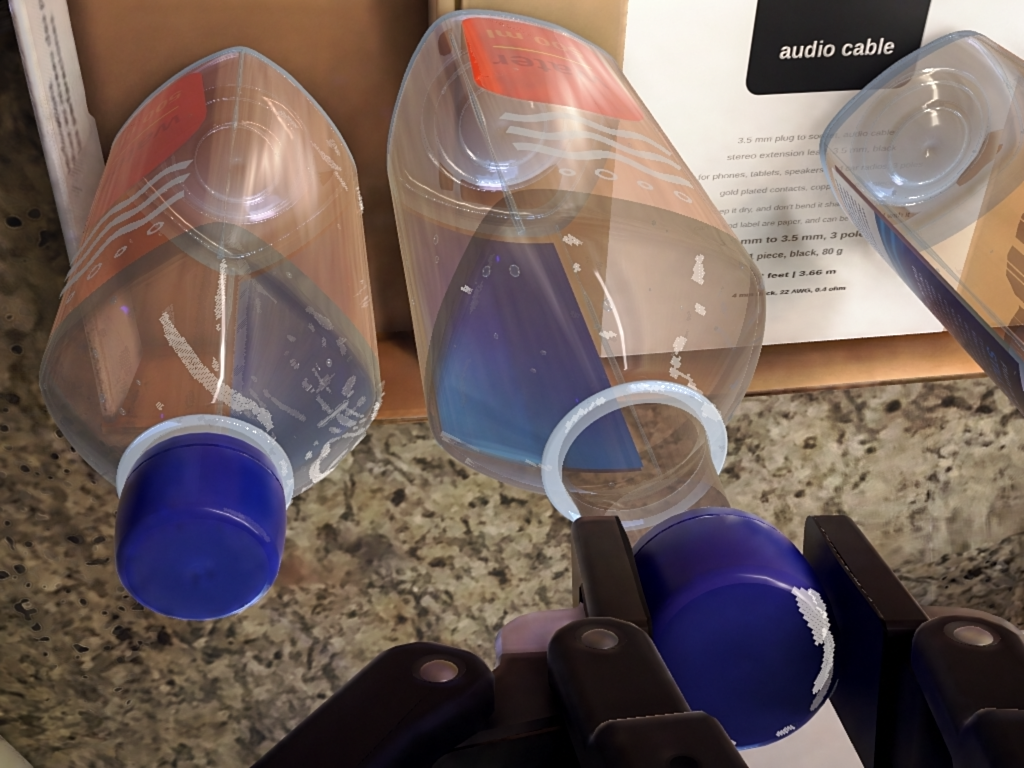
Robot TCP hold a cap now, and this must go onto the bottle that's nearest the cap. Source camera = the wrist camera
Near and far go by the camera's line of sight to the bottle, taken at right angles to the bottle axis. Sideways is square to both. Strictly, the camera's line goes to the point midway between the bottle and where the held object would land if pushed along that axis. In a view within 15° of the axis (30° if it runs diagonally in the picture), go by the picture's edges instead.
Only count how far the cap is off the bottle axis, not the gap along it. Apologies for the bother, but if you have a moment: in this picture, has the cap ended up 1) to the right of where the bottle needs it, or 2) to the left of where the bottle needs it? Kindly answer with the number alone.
1
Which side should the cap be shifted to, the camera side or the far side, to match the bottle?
The camera side, 3.3 mm.
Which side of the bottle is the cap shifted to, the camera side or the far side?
The far side, 3.3 mm.
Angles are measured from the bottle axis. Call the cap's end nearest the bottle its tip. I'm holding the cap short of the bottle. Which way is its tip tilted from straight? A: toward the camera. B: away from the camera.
B
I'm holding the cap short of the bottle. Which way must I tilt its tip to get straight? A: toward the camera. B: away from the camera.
A
